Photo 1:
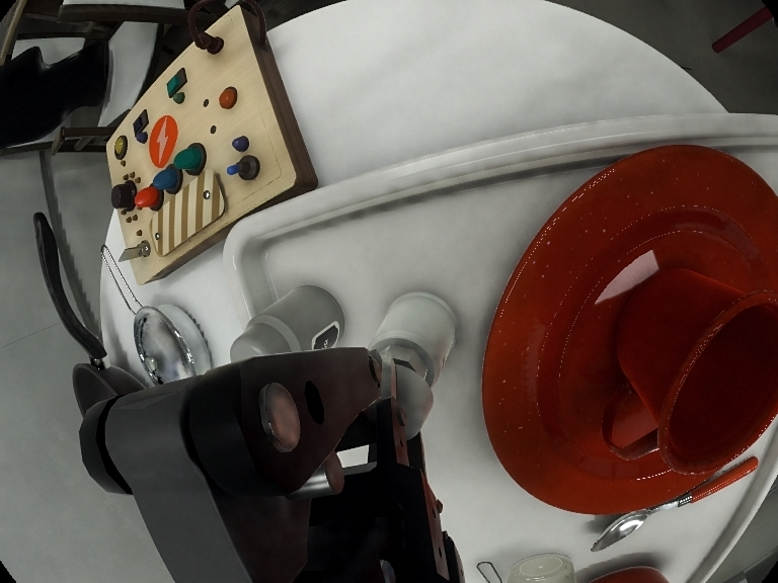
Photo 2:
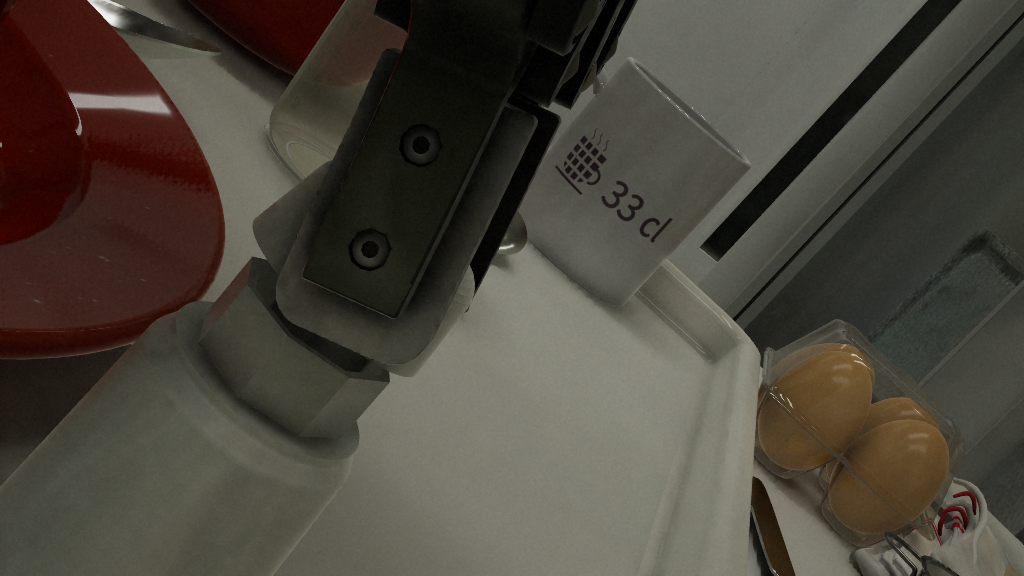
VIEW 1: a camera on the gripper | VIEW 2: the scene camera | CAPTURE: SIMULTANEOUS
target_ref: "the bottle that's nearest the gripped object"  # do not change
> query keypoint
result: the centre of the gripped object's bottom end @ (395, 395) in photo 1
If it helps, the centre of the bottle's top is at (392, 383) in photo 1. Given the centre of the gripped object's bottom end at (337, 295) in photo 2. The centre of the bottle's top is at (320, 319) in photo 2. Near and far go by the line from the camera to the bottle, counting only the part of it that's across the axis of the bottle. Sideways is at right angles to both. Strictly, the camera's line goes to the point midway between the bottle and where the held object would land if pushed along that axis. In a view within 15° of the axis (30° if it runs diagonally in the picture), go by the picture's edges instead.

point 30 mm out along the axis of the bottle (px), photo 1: (369, 427)
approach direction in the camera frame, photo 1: [0.27, -0.26, 0.93]
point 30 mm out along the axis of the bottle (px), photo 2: (454, 160)
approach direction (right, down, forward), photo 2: [-0.64, 0.73, 0.24]
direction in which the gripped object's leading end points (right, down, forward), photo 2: [-0.70, 0.69, 0.16]
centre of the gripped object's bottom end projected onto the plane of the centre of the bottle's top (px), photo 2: (325, 309)
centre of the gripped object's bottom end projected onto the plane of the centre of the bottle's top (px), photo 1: (396, 392)

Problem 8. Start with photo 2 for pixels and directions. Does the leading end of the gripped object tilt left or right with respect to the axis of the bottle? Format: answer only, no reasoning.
left

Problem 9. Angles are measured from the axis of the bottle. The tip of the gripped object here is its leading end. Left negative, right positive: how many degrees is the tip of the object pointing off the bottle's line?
-4.1°

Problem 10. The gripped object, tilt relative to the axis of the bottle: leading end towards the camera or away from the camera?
towards

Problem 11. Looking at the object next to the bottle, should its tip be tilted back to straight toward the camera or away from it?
Its tip should be tilted back away from the camera.

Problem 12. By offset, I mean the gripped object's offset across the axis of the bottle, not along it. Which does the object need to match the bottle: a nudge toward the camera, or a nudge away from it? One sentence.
It needs a nudge toward the camera.

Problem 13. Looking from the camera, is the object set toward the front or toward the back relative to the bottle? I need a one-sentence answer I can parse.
It is set toward the back.

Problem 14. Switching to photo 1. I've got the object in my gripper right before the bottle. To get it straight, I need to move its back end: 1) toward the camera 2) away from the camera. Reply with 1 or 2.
1
